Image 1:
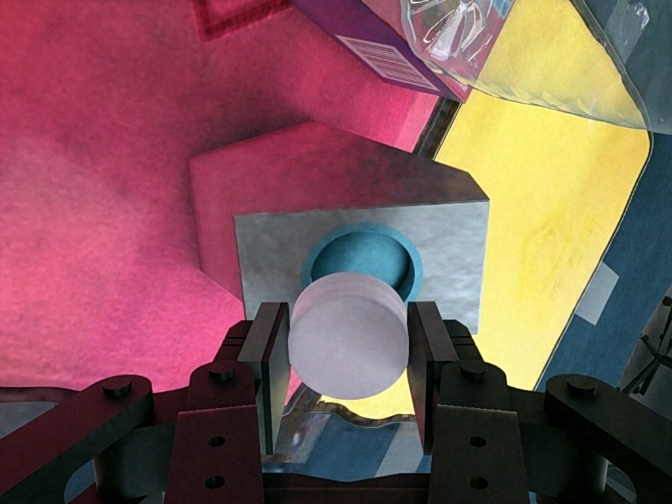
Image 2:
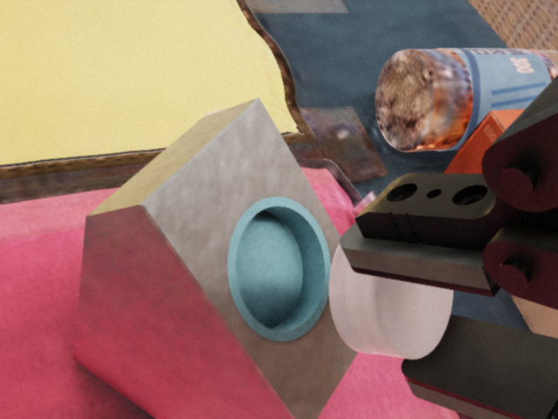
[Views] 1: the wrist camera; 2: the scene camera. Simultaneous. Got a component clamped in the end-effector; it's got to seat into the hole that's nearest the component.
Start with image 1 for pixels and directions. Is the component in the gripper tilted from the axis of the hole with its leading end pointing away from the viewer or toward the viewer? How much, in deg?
1° away

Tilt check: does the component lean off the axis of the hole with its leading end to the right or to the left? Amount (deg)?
6° right

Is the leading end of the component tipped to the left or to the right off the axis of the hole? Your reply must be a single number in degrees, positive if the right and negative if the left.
6

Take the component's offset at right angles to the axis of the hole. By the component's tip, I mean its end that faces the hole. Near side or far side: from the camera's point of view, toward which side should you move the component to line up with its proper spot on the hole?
Far side

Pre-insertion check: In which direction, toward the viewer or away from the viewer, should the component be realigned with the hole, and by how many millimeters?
Away from the viewer, 2 mm
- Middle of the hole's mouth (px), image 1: (362, 278)
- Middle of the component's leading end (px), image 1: (349, 322)
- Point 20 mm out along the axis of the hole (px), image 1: (369, 311)
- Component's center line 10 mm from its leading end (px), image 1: (348, 342)
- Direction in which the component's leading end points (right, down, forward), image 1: [0.05, -0.45, 0.89]
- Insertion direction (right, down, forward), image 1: [-0.07, -0.45, 0.89]
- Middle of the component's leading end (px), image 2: (368, 285)
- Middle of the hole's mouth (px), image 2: (283, 268)
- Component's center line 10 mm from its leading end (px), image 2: (404, 288)
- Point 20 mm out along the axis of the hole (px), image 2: (338, 263)
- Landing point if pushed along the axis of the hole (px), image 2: (292, 288)
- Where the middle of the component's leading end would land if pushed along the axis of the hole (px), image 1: (342, 276)
